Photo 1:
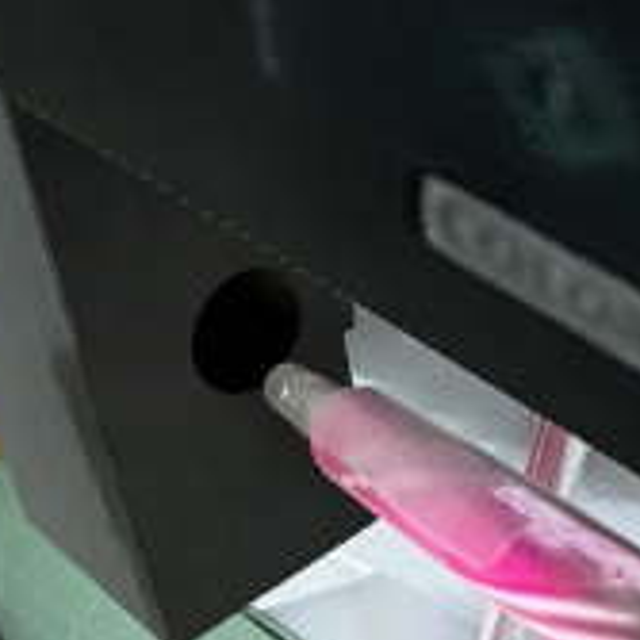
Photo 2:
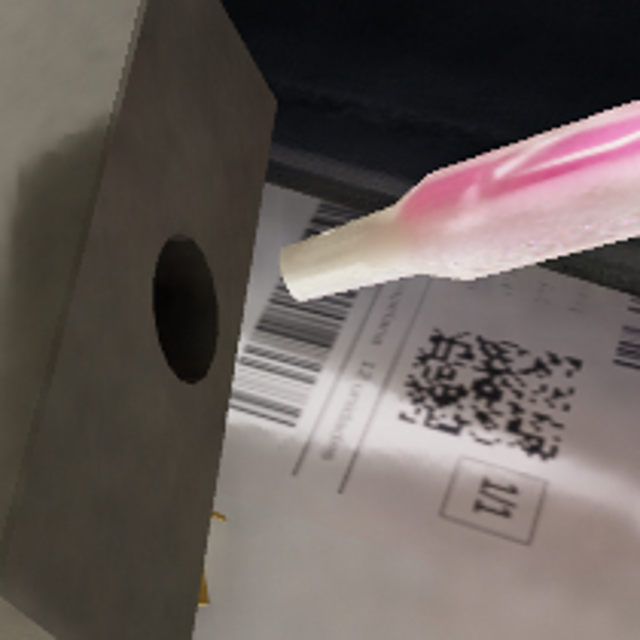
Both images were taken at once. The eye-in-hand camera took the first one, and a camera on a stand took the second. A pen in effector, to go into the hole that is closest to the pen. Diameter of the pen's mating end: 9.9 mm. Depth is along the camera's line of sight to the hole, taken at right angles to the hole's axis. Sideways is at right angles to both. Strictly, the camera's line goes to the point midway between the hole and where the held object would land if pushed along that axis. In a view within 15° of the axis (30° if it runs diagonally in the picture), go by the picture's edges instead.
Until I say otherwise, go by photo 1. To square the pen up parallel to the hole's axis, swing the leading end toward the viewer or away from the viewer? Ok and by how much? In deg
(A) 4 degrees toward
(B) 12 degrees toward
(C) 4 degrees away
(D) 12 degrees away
B
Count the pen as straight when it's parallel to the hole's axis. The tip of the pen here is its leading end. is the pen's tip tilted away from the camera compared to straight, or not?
yes
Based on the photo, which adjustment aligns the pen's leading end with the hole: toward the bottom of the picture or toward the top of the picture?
up
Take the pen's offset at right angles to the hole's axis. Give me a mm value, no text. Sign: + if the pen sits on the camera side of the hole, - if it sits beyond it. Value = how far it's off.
2.8
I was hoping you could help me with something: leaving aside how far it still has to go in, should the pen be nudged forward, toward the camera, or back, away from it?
back
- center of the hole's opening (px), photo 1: (248, 332)
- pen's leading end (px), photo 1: (286, 385)
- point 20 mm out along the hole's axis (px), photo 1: (360, 395)
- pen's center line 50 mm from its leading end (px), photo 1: (574, 582)
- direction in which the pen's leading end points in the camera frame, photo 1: [-0.42, -0.27, 0.87]
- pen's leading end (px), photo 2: (293, 273)
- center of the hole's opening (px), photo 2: (187, 308)
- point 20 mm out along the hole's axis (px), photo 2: (384, 294)
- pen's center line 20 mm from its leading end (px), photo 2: (506, 208)
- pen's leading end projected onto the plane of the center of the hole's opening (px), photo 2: (171, 283)
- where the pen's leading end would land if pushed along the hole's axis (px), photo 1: (218, 345)
